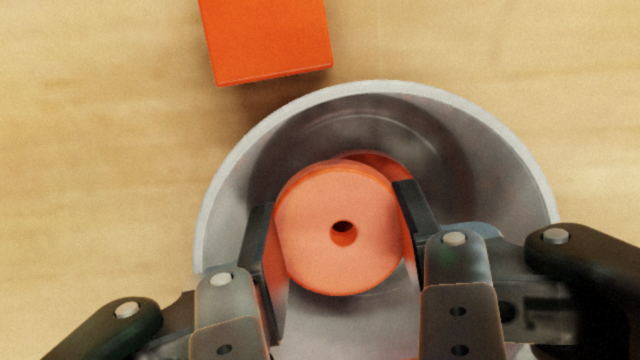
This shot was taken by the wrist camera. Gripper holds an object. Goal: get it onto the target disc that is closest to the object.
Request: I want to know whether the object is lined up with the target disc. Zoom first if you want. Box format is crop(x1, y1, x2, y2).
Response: crop(210, 0, 530, 320)
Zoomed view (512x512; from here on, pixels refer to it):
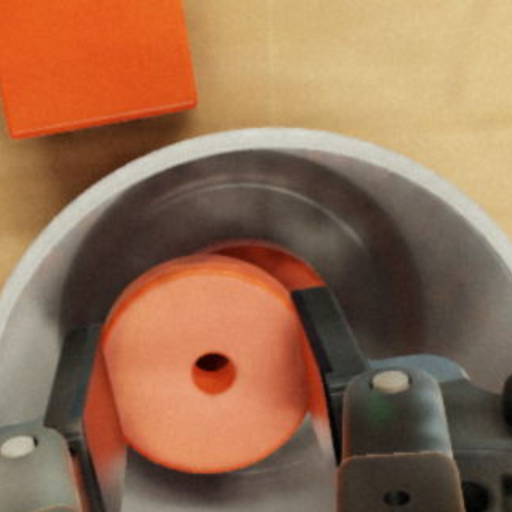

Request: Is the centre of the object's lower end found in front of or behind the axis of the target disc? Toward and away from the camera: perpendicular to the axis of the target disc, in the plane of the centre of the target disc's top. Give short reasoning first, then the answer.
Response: Leading end at x=204, y=354, target disc at x=246, y=341
Gap along the axis ≈ 14.2 mm
Pushed straight on, it lands at x=202, y=331
Its miss has a component of 17.9 px toward the viewer
Scale that way ≈ 4.92 px/mm
Offset = 17.9 / 4.92 = 3.6 mm
=> in front
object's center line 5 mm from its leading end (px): x=205, y=364
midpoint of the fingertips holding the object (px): x=205, y=358
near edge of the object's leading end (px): x=183, y=254
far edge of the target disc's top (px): x=263, y=430
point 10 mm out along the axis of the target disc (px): x=250, y=357
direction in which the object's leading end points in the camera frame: [0.00, -0.29, 0.96]
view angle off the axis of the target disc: 18°
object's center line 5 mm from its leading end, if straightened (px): x=205, y=363
